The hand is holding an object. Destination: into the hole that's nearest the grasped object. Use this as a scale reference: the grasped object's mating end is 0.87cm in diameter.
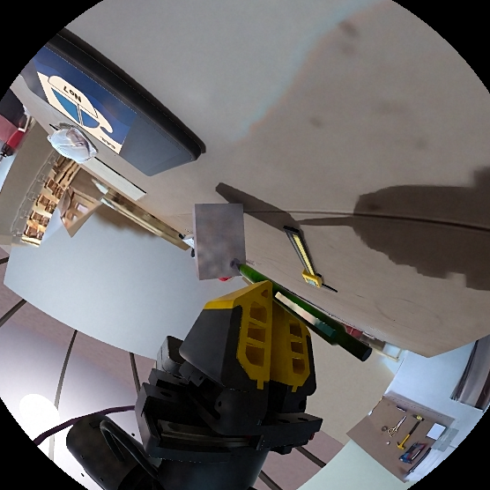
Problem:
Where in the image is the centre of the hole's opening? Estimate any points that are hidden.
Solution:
(234, 263)

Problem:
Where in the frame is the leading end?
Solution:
(236, 263)

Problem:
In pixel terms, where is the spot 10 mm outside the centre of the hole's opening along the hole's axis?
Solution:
(238, 264)

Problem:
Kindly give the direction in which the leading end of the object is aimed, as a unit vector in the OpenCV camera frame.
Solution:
[-0.36, -0.16, 0.92]

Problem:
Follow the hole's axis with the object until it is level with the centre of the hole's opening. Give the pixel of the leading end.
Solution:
(235, 263)

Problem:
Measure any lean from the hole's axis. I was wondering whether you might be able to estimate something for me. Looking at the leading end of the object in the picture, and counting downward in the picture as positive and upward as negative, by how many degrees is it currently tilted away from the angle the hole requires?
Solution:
-7°

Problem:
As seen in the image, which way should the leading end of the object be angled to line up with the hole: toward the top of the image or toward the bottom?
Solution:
bottom

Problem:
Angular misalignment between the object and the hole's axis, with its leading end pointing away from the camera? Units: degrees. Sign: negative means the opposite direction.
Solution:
-3
